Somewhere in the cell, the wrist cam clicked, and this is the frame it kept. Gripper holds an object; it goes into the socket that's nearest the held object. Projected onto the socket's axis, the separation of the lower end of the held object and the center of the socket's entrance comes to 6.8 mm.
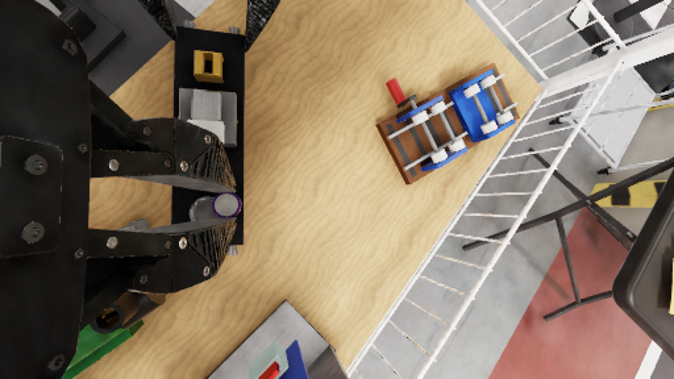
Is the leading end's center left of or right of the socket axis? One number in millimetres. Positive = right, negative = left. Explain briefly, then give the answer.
Leading end at (227, 205), socket at (207, 213)
Gap along the axis ≈ 6.8 mm
Pushed straight in, it lands at (228, 204)
Its miss has a component of 21.4 px right
Scale that way ≈ 1.52 px/mm
Offset = 21.4 / 1.52 = 14.1 mm
=> 14.1
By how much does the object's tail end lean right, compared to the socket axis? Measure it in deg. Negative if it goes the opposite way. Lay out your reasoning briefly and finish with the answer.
Leading end at (227, 205)
10 mm back along its center line: (226, 204)
If it were straight, that would be at (226, 205)
The difference has a component of 0.1 px right
At about 1.62 px/mm, that's 0.1 / 1.62 = 0.1 mm
Its tail end leans asin(0.1 / 10) = 1° that way, so its leading end points left
=> 1
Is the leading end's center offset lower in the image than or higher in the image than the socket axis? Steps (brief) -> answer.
Leading end at (227, 205), socket at (207, 213)
Gap along the axis ≈ 6.8 mm
Pushed straight in, it lands at (228, 204)
Its miss has a component of 8.0 px up in the image
Scale that way ≈ 1.43 px/mm
Offset = 8.0 / 1.43 = 5.6 mm
=> higher
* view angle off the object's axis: 5°
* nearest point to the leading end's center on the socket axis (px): (205, 213)
